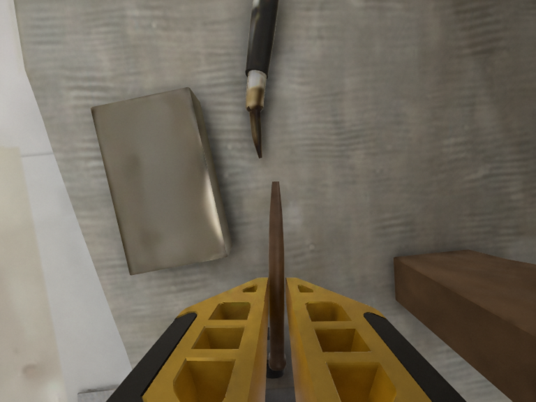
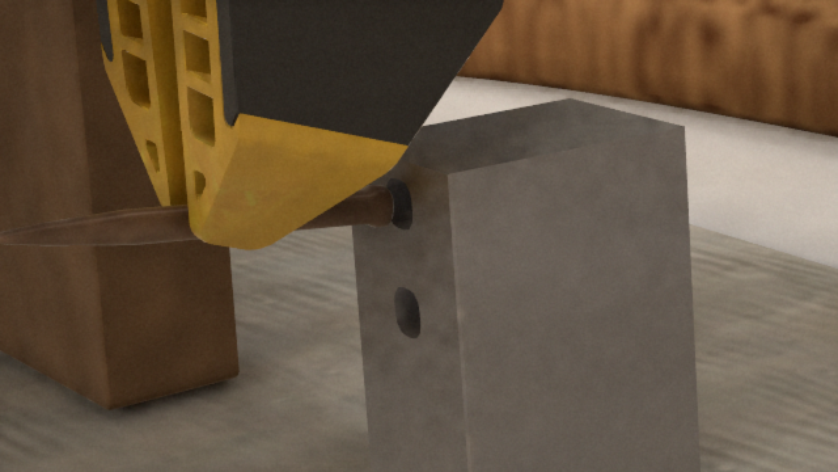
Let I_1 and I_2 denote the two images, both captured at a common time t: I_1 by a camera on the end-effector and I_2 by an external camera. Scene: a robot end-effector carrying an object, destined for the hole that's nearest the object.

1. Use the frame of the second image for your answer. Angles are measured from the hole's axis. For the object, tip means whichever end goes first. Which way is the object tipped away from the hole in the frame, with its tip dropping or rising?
dropping
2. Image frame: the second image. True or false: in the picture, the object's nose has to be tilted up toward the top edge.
True
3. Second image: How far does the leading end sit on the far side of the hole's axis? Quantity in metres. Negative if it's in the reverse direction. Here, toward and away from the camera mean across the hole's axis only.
+0.0018
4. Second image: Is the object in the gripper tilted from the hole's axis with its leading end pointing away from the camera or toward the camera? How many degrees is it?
away, 1 degree
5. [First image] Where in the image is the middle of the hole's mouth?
(273, 368)
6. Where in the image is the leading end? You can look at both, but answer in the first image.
(277, 363)
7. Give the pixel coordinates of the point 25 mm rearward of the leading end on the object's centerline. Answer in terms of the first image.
(276, 316)
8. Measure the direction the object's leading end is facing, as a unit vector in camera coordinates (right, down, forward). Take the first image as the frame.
[0.02, 0.98, 0.18]
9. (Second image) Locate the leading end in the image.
(386, 205)
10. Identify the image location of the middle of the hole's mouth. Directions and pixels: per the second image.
(399, 204)
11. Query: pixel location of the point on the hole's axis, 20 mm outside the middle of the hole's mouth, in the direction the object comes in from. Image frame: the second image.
(309, 222)
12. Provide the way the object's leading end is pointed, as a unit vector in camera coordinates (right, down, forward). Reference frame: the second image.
[0.87, -0.08, 0.48]
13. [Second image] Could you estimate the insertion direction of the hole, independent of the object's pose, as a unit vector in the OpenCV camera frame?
[0.86, -0.18, 0.47]
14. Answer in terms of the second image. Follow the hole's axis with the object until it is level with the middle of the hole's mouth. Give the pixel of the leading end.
(394, 203)
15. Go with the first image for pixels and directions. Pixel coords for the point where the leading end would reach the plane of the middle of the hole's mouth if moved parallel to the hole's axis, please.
(277, 367)
